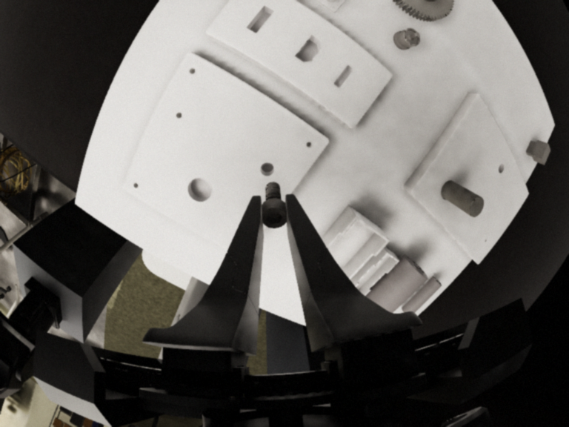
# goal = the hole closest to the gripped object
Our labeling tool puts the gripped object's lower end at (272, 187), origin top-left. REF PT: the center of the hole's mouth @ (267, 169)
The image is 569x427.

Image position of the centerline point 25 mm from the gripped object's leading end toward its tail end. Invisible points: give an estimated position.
(274, 214)
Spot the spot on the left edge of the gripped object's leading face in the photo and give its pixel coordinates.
(265, 187)
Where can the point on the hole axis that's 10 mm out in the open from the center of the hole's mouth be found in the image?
(267, 173)
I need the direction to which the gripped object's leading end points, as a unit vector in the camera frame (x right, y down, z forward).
[-0.07, -0.60, 0.80]
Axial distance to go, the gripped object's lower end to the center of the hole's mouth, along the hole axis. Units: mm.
Hard to tell when looking along the axis: about 18 to 35 mm. A look from the side would settle it.
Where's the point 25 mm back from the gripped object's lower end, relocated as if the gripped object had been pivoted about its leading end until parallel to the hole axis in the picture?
(273, 204)
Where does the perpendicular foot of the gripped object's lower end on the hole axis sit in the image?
(267, 181)
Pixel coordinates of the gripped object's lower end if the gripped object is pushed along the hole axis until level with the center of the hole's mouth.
(271, 174)
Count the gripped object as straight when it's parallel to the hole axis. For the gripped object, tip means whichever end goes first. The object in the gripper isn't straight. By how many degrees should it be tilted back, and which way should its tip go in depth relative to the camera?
11.9°, tip away from the camera
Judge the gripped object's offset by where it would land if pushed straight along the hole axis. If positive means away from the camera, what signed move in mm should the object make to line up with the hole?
-4 mm
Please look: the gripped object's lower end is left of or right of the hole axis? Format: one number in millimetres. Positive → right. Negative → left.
+3
